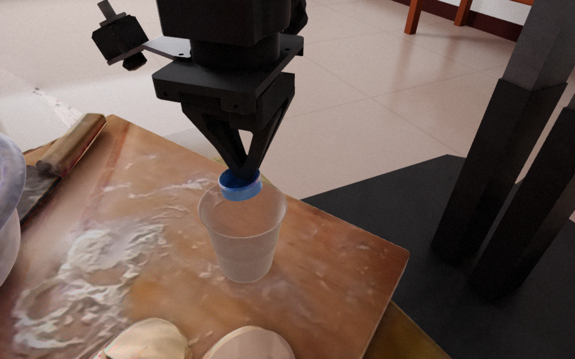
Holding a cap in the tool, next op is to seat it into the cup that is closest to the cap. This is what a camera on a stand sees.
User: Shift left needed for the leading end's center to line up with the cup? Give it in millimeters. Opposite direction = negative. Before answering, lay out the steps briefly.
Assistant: Leading end at (242, 188), cup at (243, 205)
Gap along the axis ≈ 17.9 mm
Pushed straight in, it lands at (243, 205)
Its miss has a component of 0.1 px left
Scale that way ≈ 1.21 px/mm
Offset = 0.1 / 1.21 = 0.1 mm
Answer: -0.1

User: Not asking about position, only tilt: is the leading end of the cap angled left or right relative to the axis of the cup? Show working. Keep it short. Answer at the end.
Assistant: Leading end at (242, 188)
10 mm back along its center line: (239, 178)
If it were straight, that would be at (241, 179)
The difference has a component of 2.1 px left
At about 1.28 px/mm, that's 2.1 / 1.28 = 1.6 mm
Its back end leans asin(1.6 / 10) = 9° that way, so its leading end points right
Answer: right
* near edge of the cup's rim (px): (244, 237)
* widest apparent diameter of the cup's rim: 87 px
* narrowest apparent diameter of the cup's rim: 58 px
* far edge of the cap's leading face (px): (242, 177)
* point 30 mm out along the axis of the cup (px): (241, 176)
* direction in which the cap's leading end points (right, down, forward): [0.14, 0.81, 0.58]
